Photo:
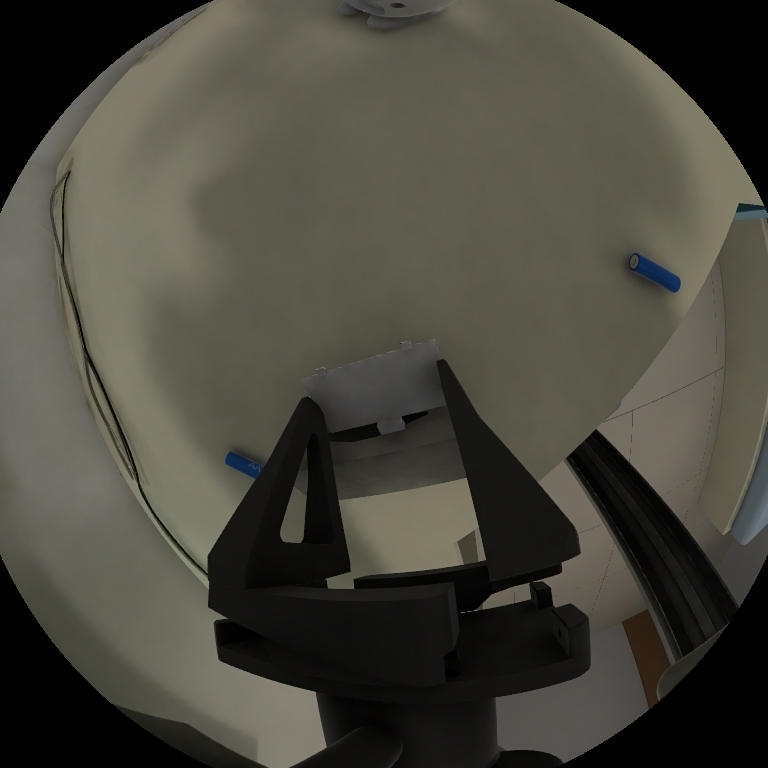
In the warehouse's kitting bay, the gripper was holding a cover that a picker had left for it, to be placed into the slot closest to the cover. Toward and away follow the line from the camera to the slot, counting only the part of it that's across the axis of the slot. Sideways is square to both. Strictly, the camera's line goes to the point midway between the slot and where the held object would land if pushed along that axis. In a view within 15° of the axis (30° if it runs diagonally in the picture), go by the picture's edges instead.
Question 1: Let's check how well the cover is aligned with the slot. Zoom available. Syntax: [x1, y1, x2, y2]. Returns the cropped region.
[230, 230, 590, 590]
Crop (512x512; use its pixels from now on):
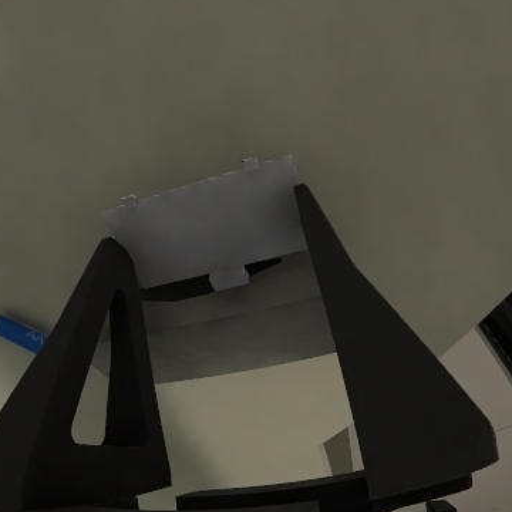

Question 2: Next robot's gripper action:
Tilt the cover's rear end 4° left and 9° toward the camera, pivoting on its leading end. Shift the cover 11.7 mm left and 12.6 mm away from the camera. Then push it straight in.

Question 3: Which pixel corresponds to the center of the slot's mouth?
(192, 285)

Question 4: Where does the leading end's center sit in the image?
(232, 282)

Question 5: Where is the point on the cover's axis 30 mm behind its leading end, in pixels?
(197, 205)

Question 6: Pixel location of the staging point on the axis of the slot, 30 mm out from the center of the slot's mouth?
(153, 225)

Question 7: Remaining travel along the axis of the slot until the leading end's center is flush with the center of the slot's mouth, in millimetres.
4.4 mm

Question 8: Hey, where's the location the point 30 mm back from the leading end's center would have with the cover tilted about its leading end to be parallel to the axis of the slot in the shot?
(196, 216)

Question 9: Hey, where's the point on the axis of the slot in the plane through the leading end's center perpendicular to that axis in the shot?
(187, 277)

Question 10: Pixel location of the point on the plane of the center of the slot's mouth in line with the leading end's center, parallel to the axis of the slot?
(236, 290)
